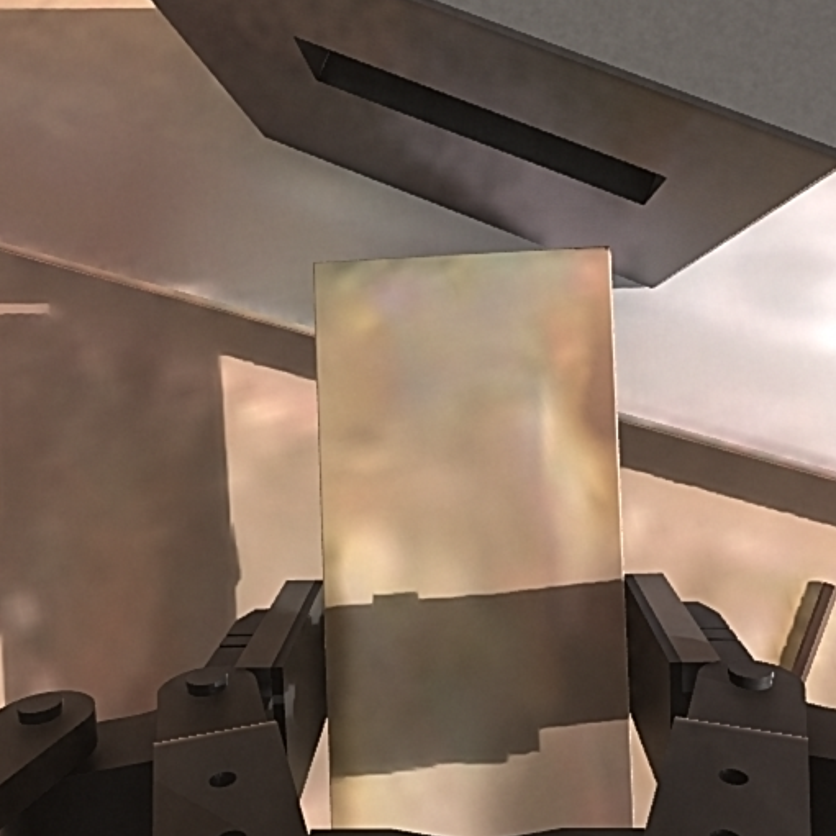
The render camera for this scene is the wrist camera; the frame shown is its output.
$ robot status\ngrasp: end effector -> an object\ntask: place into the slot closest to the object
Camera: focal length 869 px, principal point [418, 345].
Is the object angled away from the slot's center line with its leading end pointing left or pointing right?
Left

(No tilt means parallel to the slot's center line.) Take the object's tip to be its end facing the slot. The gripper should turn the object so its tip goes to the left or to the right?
So the tip goes to the right.

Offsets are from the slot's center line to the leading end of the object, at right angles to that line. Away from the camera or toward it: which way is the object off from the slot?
away

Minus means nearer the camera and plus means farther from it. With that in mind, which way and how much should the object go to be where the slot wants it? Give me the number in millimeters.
-24 mm

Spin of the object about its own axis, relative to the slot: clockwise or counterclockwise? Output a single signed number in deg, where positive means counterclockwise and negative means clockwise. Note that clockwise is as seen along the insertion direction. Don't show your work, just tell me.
-1

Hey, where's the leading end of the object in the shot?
[460, 258]

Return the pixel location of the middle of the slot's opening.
[476, 124]

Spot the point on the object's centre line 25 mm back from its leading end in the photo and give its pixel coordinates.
[467, 401]

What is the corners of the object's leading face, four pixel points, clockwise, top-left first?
[312, 262], [610, 245], [600, 254], [324, 270]

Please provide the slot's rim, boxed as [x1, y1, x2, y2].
[292, 35, 667, 205]

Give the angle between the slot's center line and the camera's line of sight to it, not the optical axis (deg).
74

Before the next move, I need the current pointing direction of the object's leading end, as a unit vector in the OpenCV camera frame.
[-0.05, -1.00, 0.03]

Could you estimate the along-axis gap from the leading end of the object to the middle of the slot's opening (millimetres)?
16

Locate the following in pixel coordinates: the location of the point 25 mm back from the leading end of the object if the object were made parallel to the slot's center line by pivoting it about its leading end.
[405, 391]

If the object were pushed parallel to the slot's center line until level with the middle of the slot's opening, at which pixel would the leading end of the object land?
[494, 175]
